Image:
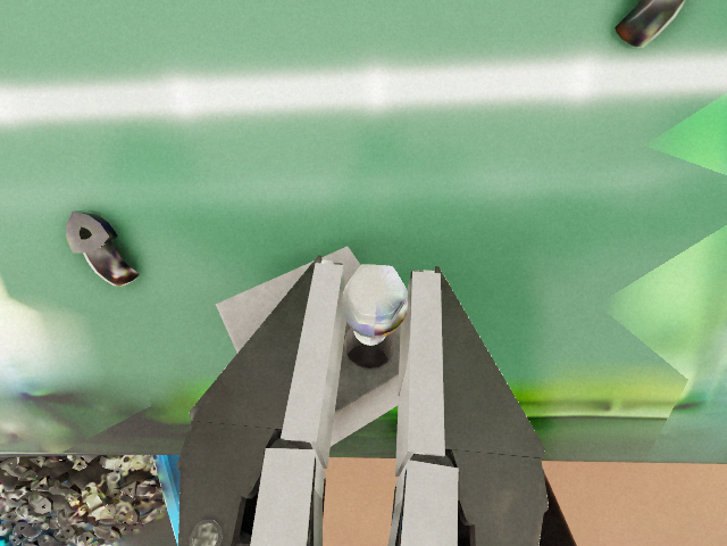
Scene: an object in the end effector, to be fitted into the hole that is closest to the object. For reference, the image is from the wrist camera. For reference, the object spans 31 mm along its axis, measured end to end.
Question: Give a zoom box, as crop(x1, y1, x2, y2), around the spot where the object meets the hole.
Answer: crop(270, 190, 460, 380)
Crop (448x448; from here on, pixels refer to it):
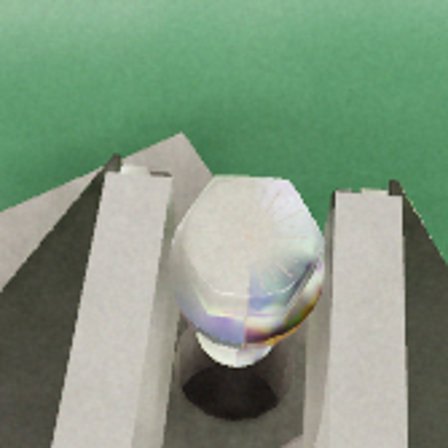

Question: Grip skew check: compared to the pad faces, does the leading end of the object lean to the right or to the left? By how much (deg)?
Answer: Left, 2°

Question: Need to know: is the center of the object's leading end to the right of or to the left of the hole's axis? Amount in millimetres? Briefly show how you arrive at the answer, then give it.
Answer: Leading end at (236, 328), hole at (234, 362)
Gap along the axis ≈ 10.5 mm
Pushed straight in, it lands at (231, 363)
Its miss has a component of 2.8 px to the left
Scale that way ≈ 7.8 px/mm
Offset = 2.8 / 7.8 = 0.4 mm
Answer: Left, 0.4 mm

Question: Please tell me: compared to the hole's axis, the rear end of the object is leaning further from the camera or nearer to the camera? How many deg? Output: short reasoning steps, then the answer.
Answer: If it were straight, the object would be seen about 26° from end-on
It's seen about 16° from end-on
Its rear end leans 26 - 16 = 10° nearer to the camera, so its leading end points further from the camera
Answer: Nearer, 10°
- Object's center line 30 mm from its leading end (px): (249, 238)
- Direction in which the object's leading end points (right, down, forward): [-0.02, 0.40, 0.92]
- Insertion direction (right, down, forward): [-0.05, 0.55, 0.83]
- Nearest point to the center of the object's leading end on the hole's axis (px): (240, 326)
